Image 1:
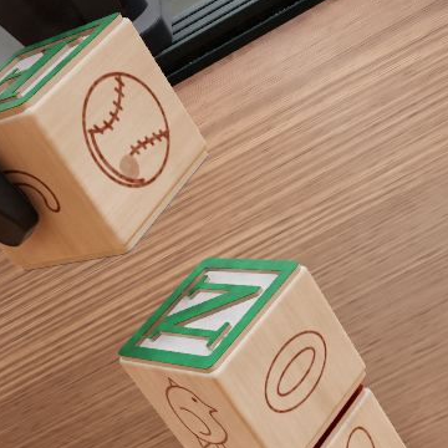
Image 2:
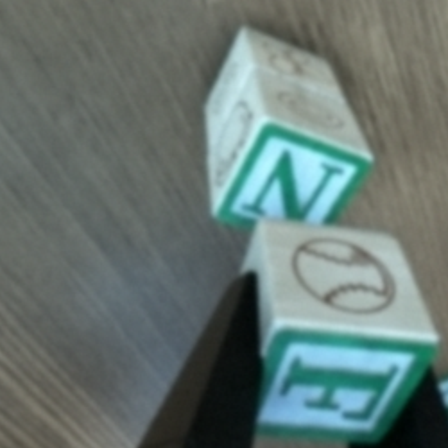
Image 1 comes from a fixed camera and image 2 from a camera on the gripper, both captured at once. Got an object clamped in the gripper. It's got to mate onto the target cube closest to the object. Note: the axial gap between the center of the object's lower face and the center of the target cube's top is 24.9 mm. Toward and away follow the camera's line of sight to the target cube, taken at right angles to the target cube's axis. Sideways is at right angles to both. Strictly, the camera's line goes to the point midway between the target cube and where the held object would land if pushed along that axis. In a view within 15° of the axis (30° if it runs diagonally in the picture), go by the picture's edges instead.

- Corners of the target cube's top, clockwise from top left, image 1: (204, 256), (301, 260), (208, 370), (114, 354)
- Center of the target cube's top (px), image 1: (206, 308)
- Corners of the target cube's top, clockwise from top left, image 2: (265, 121), (374, 162), (315, 250), (213, 218)
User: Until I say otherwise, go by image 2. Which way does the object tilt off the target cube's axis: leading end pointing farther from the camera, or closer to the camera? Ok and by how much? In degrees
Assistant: 0°
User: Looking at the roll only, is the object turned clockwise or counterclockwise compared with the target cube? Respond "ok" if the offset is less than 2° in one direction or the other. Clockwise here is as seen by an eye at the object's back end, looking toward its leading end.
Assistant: Counterclockwise
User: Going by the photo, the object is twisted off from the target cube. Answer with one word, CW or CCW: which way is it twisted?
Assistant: CCW
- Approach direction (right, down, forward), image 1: [0.46, 0.75, 0.47]
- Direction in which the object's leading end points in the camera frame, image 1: [0.47, 0.75, 0.46]
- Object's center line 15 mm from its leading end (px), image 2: (319, 329)
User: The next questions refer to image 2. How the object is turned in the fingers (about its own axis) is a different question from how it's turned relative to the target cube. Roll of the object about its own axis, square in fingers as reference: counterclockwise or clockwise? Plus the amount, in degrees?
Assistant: 12° counterclockwise
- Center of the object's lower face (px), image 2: (307, 276)
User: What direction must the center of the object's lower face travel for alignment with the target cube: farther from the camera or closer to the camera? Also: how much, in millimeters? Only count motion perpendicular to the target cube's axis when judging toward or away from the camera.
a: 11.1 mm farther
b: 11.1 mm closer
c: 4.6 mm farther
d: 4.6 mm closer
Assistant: d
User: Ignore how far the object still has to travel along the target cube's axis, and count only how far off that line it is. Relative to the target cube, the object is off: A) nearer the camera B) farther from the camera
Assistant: B
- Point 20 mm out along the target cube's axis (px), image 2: (306, 244)
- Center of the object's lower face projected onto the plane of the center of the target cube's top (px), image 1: (186, 312)
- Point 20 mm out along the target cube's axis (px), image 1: (150, 227)
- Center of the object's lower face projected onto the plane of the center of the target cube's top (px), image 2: (289, 207)
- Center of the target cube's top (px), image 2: (292, 190)
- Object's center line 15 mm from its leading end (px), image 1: (69, 145)
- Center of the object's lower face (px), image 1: (116, 212)
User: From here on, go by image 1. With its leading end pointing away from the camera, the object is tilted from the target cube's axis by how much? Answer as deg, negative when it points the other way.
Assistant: -1
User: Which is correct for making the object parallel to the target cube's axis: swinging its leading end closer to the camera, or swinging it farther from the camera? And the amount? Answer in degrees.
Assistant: 1° farther
